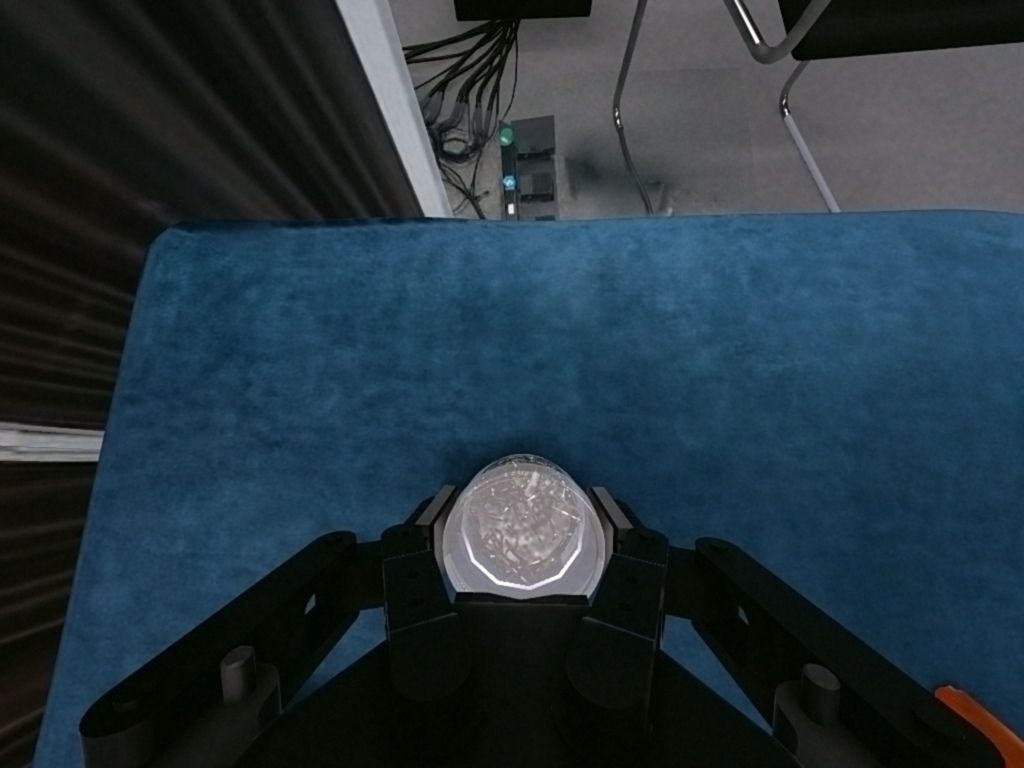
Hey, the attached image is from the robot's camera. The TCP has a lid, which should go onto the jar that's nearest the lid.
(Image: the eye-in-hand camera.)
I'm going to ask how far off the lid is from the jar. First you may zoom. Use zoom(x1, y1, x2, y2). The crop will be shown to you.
zoom(360, 390, 650, 680)
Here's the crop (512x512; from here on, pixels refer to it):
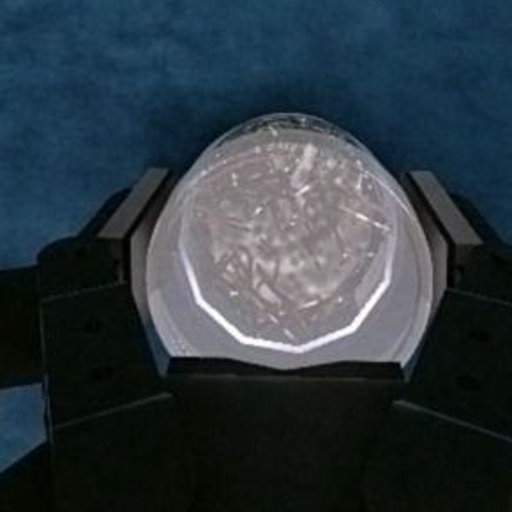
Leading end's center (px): [288, 260]
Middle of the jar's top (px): [287, 233]
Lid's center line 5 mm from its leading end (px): [288, 273]
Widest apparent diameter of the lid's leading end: 270 px
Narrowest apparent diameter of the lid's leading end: 257 px
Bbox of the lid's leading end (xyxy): [155, 129, 423, 387]
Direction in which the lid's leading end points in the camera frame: [0.05, -0.08, 1.00]
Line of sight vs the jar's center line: 11 degrees
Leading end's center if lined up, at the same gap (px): [287, 245]
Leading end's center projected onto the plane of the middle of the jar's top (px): [288, 247]
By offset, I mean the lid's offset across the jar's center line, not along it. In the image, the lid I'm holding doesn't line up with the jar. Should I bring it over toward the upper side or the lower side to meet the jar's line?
upper
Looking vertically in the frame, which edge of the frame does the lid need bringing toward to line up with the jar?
The top edge
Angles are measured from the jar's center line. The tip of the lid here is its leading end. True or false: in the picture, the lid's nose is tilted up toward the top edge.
True
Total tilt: 15 degrees
